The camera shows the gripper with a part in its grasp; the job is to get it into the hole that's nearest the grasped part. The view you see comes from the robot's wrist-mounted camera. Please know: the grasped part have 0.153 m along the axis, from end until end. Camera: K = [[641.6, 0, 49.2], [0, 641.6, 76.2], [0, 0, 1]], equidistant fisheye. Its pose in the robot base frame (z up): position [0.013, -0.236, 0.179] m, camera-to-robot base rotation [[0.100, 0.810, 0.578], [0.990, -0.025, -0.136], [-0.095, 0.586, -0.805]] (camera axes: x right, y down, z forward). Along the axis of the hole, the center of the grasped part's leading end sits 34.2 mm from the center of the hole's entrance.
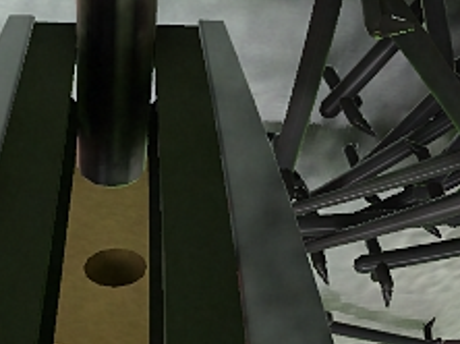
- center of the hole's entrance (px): [115, 267]

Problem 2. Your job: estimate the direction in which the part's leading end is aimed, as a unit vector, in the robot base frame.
[1.00, -0.07, 0.01]
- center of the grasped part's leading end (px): [111, 173]

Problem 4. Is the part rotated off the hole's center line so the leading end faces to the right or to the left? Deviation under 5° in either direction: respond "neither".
neither
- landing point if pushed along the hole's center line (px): [116, 280]

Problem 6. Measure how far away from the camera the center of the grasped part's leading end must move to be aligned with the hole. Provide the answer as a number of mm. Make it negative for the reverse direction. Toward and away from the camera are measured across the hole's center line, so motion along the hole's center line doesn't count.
3.7

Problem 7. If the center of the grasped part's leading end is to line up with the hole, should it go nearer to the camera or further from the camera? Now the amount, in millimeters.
3.7 mm further
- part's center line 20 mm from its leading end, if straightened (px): [106, 88]
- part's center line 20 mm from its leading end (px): [114, 87]

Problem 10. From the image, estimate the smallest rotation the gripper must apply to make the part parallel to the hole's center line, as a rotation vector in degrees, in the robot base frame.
[0, 0, 4]
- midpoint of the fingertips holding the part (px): [114, 79]

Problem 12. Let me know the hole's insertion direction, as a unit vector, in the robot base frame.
[1.00, 0.00, 0.00]
